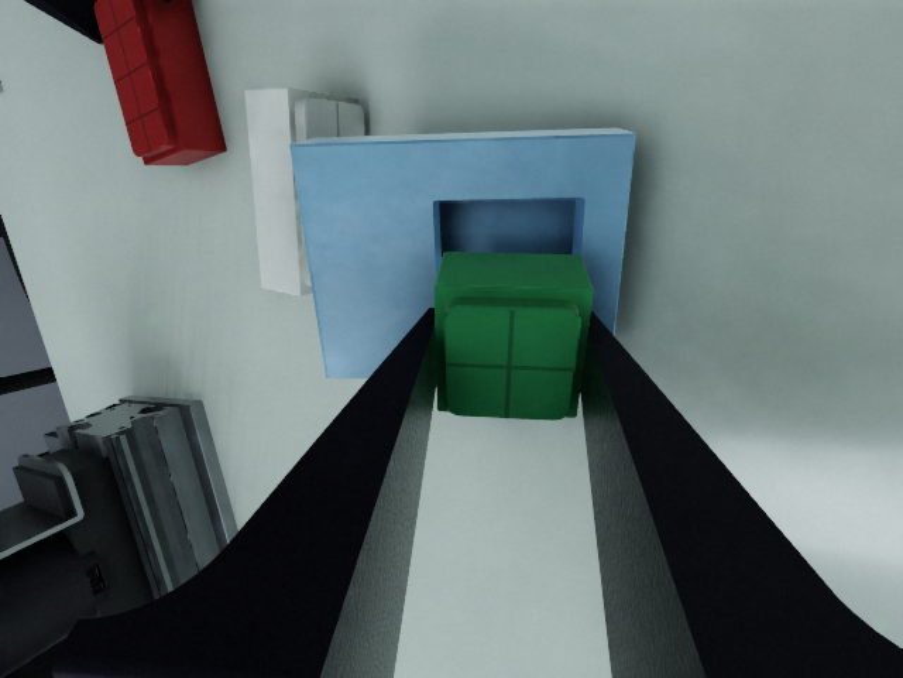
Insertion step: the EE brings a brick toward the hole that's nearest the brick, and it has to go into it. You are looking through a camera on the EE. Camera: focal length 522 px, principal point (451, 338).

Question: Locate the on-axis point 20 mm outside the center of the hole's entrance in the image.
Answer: (509, 301)

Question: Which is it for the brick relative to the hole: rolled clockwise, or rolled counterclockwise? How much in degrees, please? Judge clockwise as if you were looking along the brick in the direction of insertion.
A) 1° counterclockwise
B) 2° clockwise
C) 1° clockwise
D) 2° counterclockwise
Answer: B

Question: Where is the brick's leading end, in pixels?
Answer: (508, 315)

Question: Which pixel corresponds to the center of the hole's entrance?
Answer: (507, 272)

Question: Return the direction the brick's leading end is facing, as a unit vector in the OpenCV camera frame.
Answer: [0.09, -0.48, 0.87]

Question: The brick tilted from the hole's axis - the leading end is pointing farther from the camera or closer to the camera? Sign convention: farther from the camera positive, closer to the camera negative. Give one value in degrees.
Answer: -4

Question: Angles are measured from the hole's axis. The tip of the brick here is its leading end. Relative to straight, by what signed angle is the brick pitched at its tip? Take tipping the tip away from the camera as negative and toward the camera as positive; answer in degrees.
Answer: +4°

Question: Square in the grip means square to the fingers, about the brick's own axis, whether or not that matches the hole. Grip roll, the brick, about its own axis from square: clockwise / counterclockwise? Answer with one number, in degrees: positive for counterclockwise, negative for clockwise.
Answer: -1

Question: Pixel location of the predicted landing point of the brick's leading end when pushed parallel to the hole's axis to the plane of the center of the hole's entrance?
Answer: (508, 308)

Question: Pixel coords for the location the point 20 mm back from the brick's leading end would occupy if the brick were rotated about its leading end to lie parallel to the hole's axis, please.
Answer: (511, 351)

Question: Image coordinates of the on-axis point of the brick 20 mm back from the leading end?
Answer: (509, 357)

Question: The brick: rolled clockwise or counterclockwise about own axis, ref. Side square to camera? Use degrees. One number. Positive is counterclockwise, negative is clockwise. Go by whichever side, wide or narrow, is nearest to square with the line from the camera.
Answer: -3

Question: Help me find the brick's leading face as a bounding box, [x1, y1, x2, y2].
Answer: [443, 251, 582, 372]

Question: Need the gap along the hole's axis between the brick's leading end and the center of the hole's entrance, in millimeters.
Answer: 4.3 mm

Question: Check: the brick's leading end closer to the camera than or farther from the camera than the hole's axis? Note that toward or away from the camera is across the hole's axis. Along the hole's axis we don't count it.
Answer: farther

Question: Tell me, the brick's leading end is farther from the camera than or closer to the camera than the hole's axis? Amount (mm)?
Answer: farther, 9.5 mm
